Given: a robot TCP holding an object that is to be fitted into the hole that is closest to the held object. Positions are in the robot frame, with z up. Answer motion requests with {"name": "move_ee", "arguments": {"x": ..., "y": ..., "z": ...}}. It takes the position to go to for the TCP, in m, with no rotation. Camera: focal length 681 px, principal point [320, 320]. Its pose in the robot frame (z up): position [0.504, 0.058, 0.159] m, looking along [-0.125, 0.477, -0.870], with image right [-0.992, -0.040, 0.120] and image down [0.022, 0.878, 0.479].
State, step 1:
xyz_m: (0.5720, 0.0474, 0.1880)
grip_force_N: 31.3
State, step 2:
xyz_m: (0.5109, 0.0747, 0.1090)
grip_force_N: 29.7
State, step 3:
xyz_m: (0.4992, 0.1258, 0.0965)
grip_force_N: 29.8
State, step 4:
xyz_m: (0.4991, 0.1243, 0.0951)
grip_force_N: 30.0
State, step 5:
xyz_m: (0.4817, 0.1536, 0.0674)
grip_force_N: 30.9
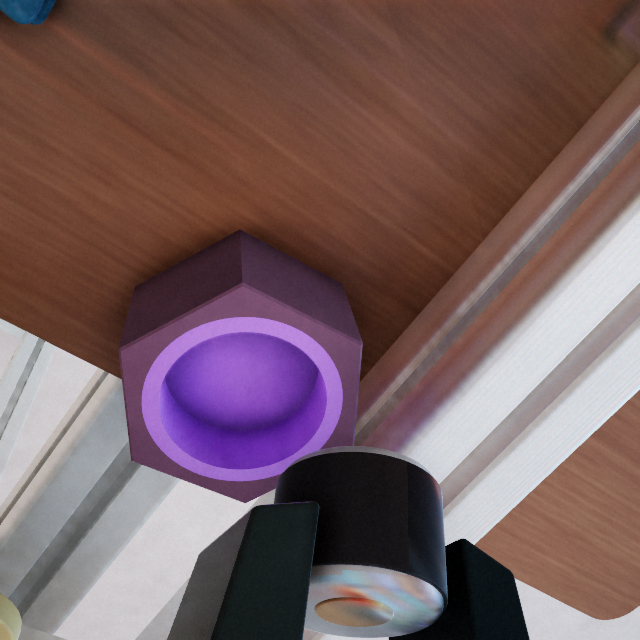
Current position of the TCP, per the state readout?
(0.4817, 0.1536, 0.0674)
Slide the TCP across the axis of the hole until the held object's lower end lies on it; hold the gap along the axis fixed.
{"name": "move_ee", "arguments": {"x": 0.5036, "y": 0.1530, "z": 0.0674}}
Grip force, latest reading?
30.9 N
